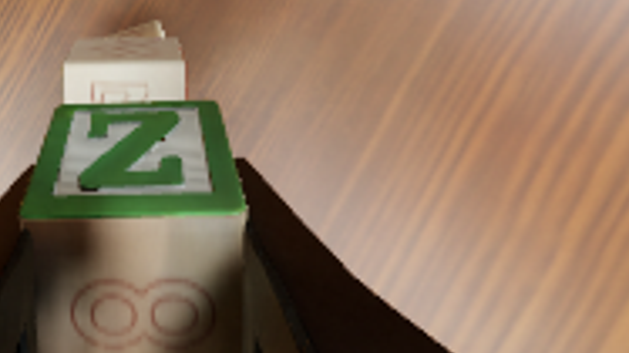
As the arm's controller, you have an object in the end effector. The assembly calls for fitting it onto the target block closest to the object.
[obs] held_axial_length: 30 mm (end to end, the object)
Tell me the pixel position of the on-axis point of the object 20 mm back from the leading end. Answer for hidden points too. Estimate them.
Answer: (138, 253)
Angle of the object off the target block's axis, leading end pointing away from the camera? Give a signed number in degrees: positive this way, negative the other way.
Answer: -9.7
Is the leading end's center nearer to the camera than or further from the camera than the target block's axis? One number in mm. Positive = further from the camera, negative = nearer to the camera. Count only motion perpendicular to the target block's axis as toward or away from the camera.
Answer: -1.0
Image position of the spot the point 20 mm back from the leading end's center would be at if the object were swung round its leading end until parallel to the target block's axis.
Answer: (140, 233)
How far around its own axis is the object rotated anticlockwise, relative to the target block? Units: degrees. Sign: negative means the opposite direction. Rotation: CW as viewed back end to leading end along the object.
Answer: 1.8
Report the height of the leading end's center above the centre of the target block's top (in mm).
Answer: 29.4
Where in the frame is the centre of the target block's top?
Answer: (125, 121)
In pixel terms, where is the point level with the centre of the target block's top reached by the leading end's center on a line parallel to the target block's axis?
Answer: (140, 117)
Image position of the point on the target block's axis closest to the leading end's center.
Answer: (120, 177)
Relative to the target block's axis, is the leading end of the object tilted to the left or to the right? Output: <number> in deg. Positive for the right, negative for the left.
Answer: 0.5
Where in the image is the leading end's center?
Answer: (140, 173)
